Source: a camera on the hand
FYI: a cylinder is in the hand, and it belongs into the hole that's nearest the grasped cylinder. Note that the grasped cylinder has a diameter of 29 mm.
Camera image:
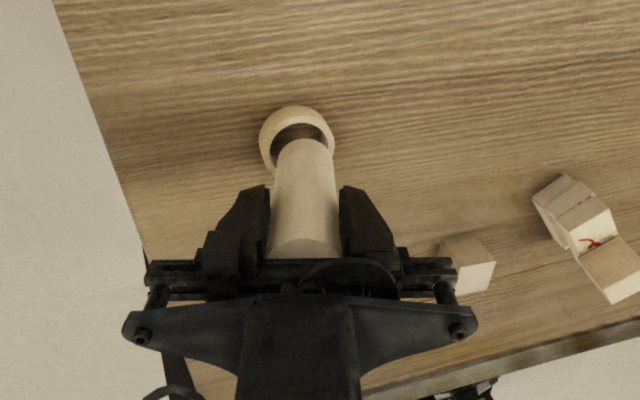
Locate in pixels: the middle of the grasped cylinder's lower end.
x=305, y=164

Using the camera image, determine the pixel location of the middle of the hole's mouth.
x=299, y=150

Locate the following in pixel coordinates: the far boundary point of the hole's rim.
x=309, y=173

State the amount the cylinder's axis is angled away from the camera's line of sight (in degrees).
25°

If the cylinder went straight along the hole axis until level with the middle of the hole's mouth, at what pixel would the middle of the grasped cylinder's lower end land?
x=299, y=150

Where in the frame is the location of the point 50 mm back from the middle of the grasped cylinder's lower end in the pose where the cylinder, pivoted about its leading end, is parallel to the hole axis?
x=330, y=221

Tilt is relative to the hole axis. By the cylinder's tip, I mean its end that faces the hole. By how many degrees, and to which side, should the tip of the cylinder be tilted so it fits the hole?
10° to the left

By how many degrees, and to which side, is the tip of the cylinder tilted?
10° to the right

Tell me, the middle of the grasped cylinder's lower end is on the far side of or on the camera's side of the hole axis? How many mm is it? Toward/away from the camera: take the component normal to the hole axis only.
Camera's side, 0.2 mm

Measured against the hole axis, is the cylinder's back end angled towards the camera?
Yes

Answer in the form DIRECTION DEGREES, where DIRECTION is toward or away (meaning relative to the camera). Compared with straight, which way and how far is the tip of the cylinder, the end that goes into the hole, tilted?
away 10

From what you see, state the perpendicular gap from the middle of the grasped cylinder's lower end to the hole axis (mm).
0.2 mm
